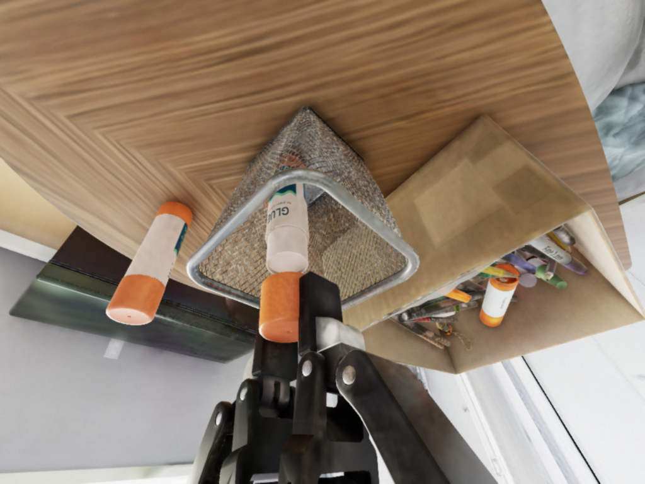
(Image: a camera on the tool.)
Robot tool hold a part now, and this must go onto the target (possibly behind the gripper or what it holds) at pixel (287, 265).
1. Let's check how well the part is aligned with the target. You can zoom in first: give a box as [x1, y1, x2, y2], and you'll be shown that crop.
[200, 220, 340, 360]
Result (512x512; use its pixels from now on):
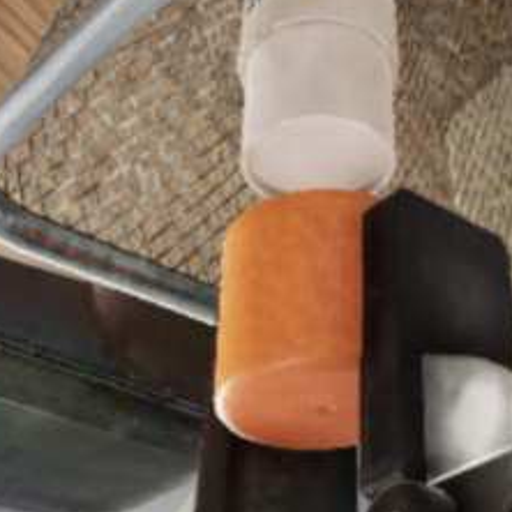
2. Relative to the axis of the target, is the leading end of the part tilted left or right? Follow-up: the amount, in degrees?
Left, 1°
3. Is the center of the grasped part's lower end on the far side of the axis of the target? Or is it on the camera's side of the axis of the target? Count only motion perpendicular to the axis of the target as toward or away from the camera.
Camera's side
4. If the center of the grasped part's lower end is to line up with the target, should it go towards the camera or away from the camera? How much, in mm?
Away, 2.2 mm
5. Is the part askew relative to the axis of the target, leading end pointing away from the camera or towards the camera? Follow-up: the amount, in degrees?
Towards, 1°
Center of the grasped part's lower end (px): [323, 244]
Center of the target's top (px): [318, 166]
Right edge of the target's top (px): [396, 166]
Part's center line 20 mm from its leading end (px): [324, 377]
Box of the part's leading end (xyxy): [224, 187, 420, 293]
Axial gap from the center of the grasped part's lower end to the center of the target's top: 15.7 mm
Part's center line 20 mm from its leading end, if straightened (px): [321, 376]
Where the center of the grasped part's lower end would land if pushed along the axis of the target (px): [324, 157]
